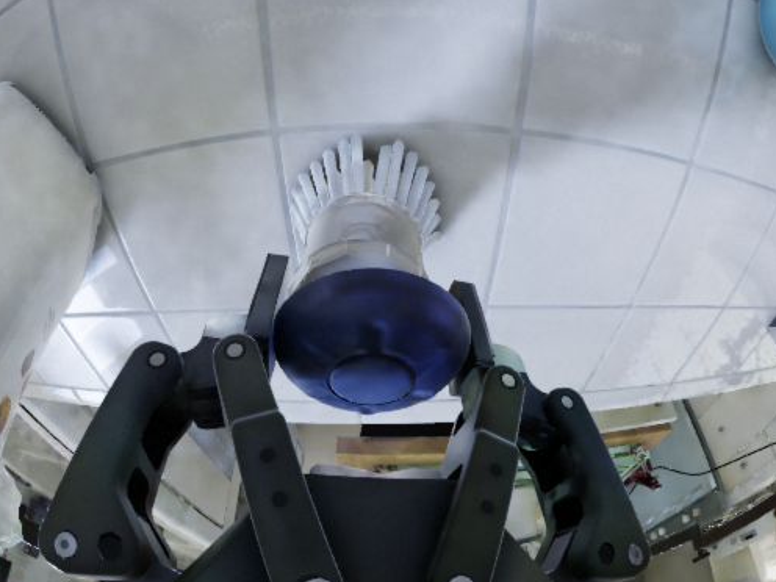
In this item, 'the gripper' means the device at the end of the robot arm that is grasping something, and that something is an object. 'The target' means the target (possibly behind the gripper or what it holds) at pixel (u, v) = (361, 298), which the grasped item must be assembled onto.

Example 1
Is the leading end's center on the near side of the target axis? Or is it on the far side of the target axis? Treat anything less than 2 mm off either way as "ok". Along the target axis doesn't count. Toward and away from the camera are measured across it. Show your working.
Leading end at (371, 344), target at (361, 298)
Gap along the axis ≈ 28.5 mm
Pushed straight on, it lands at (372, 283)
Its miss has a component of 16.2 px to the near side
Scale that way ≈ 2.12 px/mm
Offset = 16.2 / 2.12 = 7.6 mm
Answer: Near side
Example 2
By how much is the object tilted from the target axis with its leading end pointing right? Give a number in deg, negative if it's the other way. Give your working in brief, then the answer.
Leading end at (371, 344)
10 mm back along its center line: (371, 371)
If it were straight, that would be at (370, 370)
The difference has a component of 0.6 px right
At about 3.56 px/mm, that's 0.6 / 3.56 = 0.2 mm
Its rear end leans asin(0.2 / 10) = 1° that way, so its leading end points left
Answer: -1
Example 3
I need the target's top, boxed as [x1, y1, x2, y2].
[291, 240, 432, 345]
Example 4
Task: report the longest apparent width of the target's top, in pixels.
141 px
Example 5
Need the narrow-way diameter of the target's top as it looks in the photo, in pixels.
104 px
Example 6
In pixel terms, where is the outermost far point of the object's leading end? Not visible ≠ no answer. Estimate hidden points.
(368, 398)
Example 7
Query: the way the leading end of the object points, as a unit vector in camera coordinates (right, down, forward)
[-0.03, -0.71, 0.70]
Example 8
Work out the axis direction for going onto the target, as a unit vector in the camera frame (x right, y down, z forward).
[-0.01, -0.70, 0.71]
